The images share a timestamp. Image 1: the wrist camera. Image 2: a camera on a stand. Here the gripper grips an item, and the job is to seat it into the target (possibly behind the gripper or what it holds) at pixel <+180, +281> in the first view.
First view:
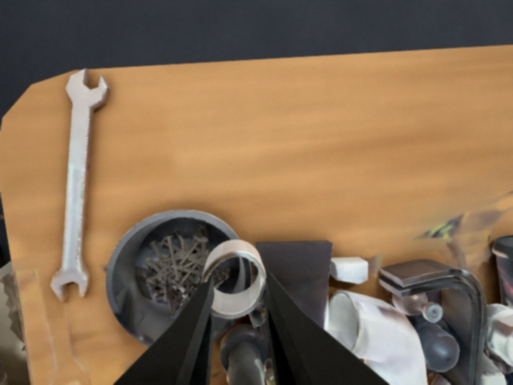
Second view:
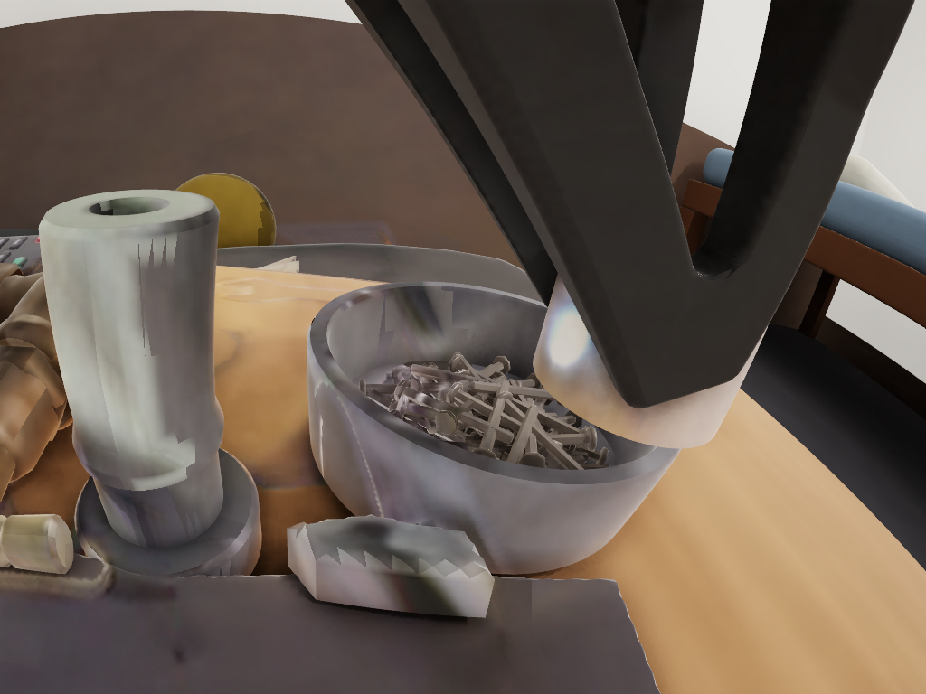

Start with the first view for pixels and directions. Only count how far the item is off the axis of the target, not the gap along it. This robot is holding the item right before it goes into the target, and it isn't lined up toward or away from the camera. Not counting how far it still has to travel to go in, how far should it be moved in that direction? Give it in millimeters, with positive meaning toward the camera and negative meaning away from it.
-18.0 mm
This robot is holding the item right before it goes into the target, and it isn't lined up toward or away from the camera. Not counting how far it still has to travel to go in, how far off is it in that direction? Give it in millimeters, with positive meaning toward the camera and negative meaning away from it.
+18.0 mm
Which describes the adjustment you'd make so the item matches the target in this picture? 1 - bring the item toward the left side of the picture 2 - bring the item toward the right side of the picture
1
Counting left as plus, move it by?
24.1 mm
